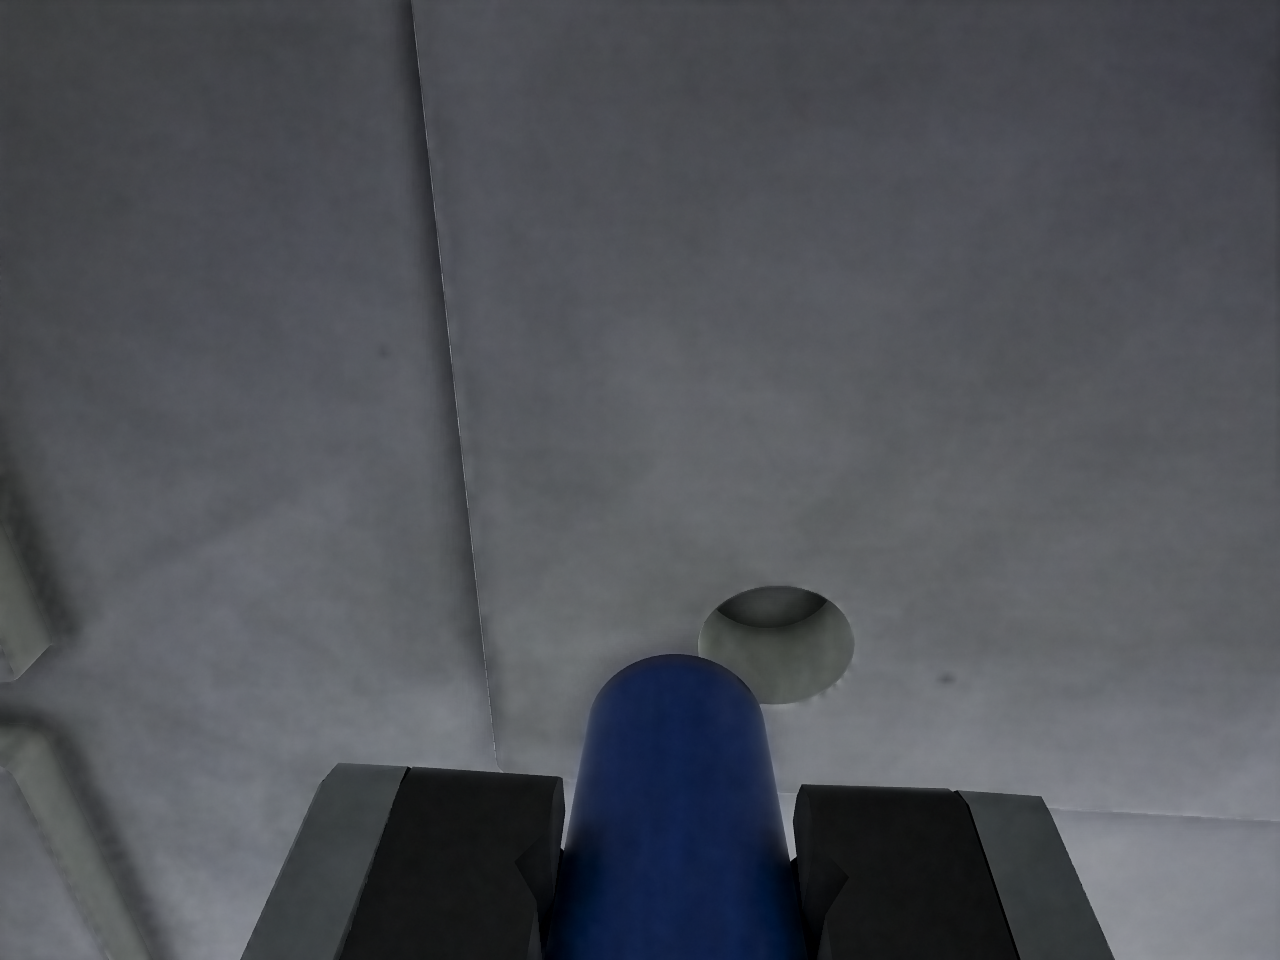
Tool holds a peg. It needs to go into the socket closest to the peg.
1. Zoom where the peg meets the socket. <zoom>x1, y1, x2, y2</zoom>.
<zoom>260, 250, 970, 960</zoom>
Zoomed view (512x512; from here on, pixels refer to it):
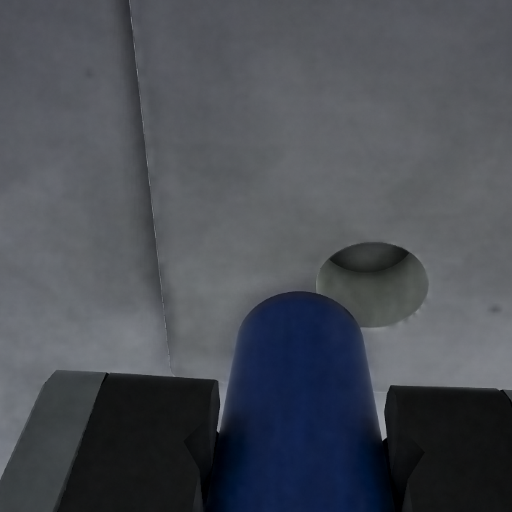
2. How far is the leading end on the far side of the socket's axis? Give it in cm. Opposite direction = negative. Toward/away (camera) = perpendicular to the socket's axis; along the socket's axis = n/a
-0.59
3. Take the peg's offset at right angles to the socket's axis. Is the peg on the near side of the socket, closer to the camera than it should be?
Yes
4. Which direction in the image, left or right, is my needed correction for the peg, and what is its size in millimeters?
Right, 10.1 mm
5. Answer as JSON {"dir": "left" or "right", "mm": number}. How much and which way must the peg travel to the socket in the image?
{"dir": "right", "mm": 10.1}
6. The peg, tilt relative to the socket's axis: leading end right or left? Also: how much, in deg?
Left, 2 deg
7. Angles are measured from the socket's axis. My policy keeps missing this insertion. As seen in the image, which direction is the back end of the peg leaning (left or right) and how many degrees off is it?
Right, 2 degrees
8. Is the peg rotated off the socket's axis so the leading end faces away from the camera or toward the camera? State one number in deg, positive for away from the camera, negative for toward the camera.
15
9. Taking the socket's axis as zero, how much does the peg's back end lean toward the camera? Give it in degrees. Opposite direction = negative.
15
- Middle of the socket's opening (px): [371, 287]
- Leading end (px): [299, 347]
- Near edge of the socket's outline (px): [371, 242]
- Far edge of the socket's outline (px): [371, 327]
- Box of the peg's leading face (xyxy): [236, 289, 363, 402]
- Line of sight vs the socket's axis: 42 deg
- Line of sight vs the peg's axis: 31 deg
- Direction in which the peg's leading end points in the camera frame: [0.04, -0.27, 0.96]
